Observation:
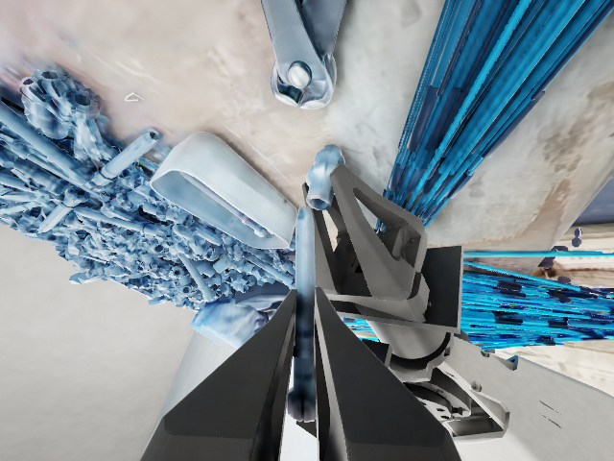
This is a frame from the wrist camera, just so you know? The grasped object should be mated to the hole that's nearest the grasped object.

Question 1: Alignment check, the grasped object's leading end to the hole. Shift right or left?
right
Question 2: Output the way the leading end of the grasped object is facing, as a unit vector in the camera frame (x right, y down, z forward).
[-0.01, -0.96, 0.27]
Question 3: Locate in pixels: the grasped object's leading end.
(304, 208)
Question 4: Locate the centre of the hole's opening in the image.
(318, 203)
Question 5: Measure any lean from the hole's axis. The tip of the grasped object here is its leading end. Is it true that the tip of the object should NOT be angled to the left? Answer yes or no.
yes
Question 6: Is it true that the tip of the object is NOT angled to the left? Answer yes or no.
no
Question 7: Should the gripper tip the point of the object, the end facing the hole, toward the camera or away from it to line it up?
Away from it
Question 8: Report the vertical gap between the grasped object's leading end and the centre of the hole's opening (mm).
5 mm
